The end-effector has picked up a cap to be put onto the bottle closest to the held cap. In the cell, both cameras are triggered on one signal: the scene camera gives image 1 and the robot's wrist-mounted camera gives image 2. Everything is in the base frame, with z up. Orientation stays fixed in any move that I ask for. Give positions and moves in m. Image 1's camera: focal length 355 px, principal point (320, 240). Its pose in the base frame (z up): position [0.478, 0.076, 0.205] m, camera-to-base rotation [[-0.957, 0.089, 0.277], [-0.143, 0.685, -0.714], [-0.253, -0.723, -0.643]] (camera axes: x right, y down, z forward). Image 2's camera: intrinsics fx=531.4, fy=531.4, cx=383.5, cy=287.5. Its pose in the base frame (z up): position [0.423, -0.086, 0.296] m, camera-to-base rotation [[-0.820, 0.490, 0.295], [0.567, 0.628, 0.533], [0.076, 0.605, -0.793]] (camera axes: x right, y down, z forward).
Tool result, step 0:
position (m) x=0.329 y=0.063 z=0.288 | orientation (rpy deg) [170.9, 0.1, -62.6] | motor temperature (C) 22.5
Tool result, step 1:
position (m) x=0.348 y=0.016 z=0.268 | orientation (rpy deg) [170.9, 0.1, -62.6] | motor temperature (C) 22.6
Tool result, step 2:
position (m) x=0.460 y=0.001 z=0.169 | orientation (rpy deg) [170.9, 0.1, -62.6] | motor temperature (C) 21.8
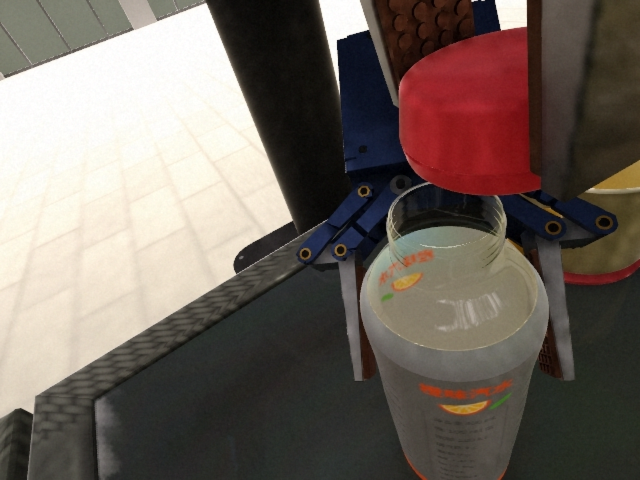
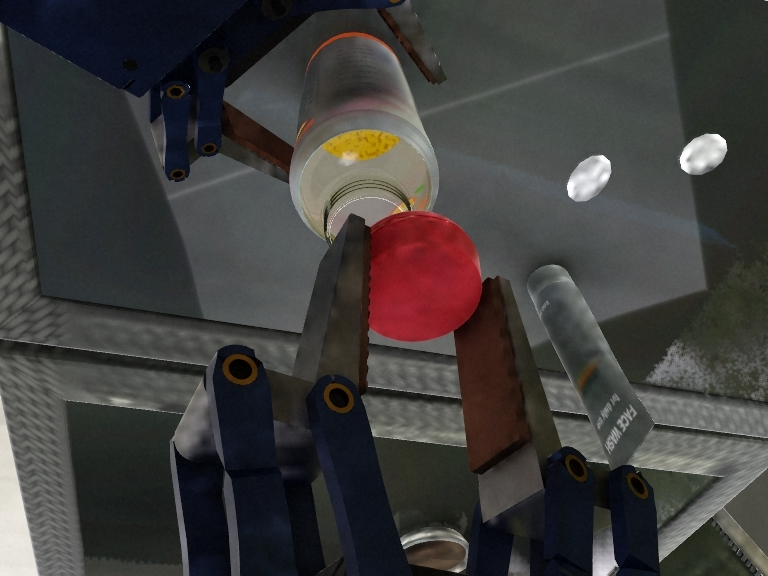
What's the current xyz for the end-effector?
x=0.460 y=0.001 z=0.169
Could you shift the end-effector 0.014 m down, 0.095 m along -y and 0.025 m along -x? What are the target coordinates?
x=0.435 y=-0.094 z=0.155
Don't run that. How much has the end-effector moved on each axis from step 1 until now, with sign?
x=0.112 y=-0.015 z=-0.099
